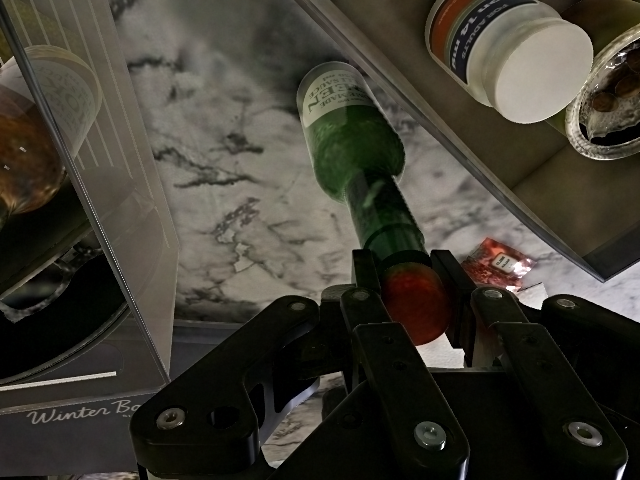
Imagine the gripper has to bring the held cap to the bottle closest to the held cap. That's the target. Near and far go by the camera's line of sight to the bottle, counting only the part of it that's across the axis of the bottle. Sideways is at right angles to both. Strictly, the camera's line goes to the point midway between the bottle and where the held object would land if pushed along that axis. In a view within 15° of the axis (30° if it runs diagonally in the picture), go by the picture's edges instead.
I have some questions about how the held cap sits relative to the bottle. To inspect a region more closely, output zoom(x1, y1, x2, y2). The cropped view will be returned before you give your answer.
zoom(330, 210, 470, 350)
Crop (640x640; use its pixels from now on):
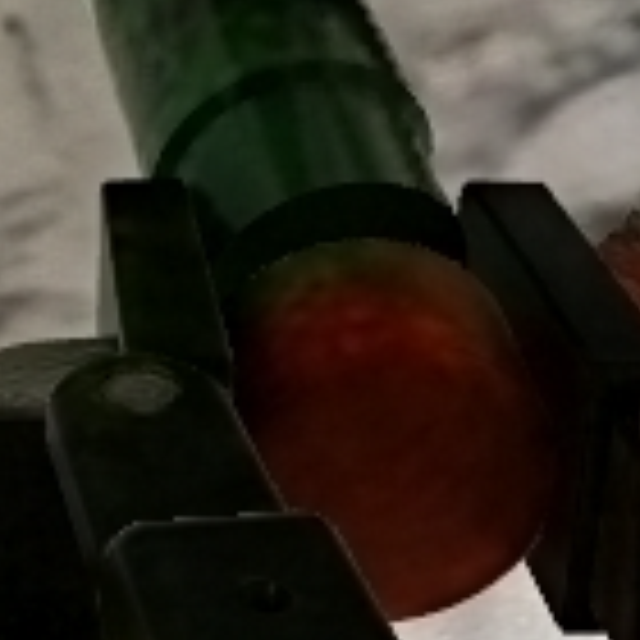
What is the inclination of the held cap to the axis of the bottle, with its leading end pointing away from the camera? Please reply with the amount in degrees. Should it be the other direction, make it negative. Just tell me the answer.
13.8
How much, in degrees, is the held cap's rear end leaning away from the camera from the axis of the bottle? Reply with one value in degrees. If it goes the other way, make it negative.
-13.8
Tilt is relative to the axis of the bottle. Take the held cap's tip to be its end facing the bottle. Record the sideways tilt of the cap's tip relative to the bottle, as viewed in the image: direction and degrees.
Right, 2.3°
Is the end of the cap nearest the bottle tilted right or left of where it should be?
right
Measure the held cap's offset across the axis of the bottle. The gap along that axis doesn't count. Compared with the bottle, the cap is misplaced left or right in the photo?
Left
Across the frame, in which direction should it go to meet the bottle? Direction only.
right
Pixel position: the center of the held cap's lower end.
(349, 375)
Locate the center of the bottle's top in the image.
(335, 284)
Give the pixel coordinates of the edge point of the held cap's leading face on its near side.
(299, 247)
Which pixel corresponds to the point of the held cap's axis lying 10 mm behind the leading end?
(374, 453)
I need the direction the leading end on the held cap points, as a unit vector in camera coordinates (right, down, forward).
[-0.01, -0.48, 0.88]
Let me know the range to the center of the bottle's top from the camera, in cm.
16.5 cm
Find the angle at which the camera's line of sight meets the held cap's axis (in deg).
37.1°
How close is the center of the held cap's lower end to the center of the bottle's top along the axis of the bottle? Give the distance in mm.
9.4 mm
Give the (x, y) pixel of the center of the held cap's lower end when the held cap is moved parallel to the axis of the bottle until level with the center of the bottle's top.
(317, 293)
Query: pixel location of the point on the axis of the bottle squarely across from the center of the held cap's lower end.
(369, 366)
